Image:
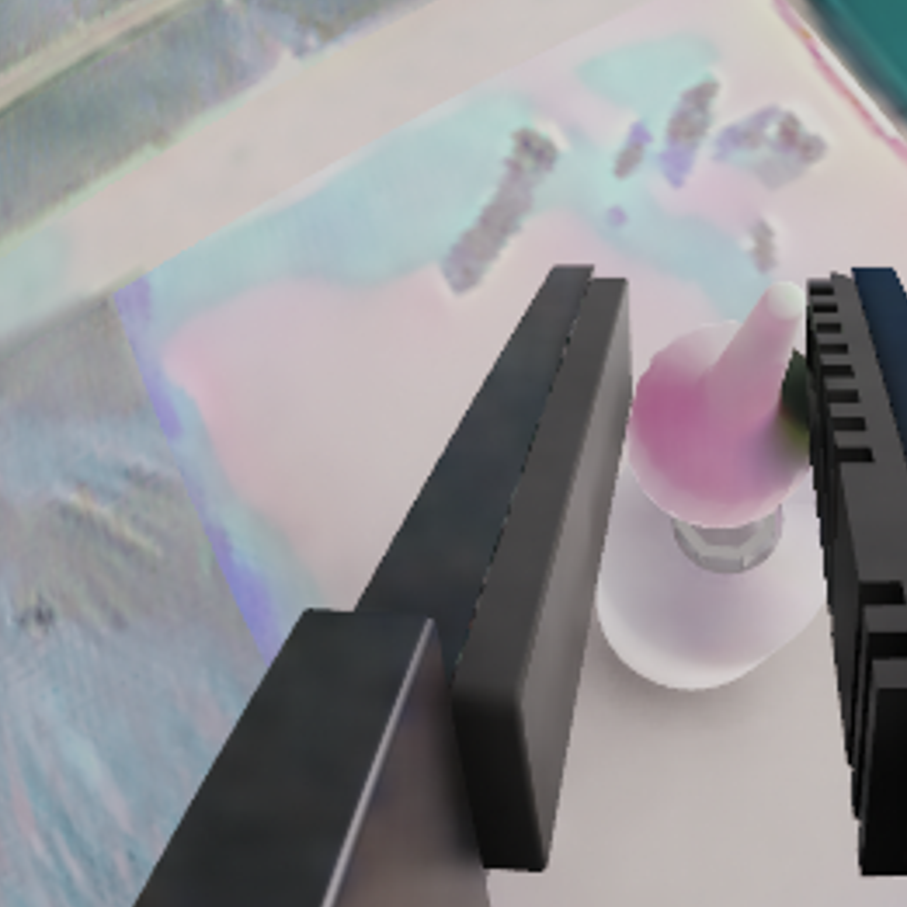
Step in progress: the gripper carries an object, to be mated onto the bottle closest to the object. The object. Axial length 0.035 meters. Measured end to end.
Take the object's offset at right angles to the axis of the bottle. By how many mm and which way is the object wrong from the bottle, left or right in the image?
1 mm left
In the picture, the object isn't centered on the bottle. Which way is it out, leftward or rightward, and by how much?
Leftward, 1 mm
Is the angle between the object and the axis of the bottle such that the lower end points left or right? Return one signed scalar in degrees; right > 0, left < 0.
-6
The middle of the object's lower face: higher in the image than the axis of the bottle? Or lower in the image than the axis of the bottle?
lower
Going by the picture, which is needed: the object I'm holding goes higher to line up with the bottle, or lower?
higher
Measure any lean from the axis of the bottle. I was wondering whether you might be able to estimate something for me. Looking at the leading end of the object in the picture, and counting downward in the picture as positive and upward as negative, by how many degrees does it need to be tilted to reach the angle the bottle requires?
+2°
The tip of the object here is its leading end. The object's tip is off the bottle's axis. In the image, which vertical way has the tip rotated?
Up
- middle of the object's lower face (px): (715, 441)
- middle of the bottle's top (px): (726, 509)
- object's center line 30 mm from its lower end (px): (766, 324)
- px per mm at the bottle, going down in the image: 8.0
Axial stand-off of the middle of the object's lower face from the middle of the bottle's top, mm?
Unclear from nearly end-on: roughly 33 to 47 mm. A look from the side would help.
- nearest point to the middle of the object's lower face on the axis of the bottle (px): (729, 416)
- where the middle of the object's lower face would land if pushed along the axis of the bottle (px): (715, 529)
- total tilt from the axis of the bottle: 7°
